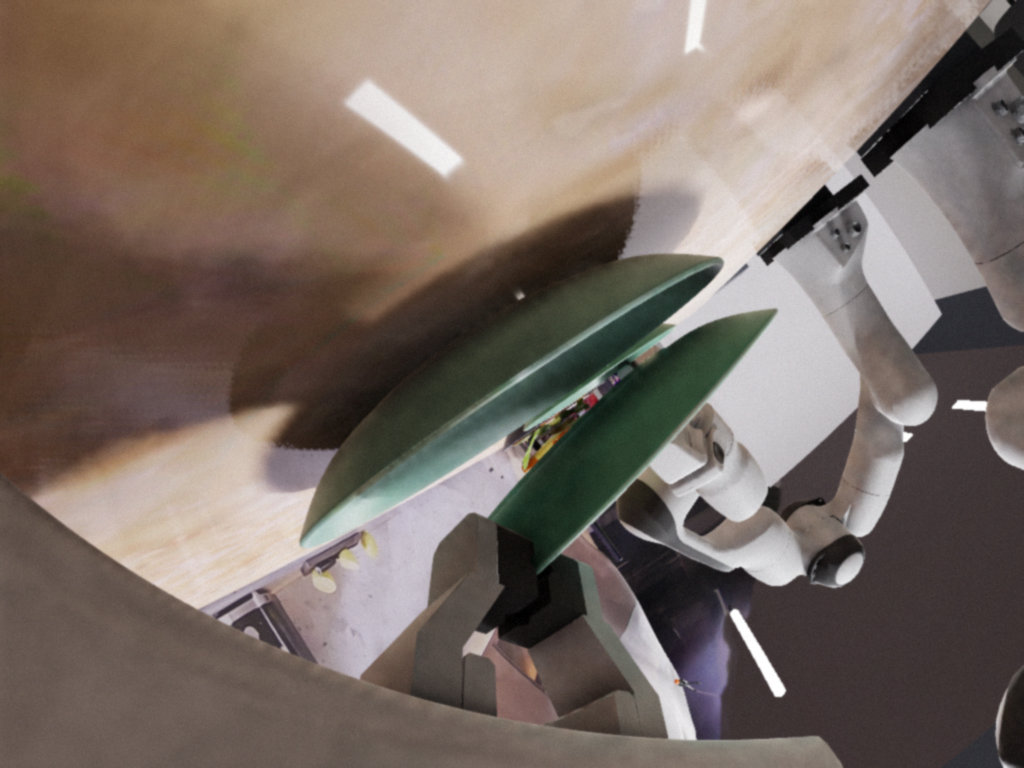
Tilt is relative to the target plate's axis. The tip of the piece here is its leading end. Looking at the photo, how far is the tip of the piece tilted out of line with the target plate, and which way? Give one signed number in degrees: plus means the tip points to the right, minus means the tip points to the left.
-11°
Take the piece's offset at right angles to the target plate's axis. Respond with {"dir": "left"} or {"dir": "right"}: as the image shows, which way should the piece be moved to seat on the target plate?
{"dir": "left"}
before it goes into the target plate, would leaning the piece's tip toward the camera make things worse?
no
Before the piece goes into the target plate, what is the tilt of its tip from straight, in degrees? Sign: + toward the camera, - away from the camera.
-11°
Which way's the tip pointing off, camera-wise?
Away from the camera.
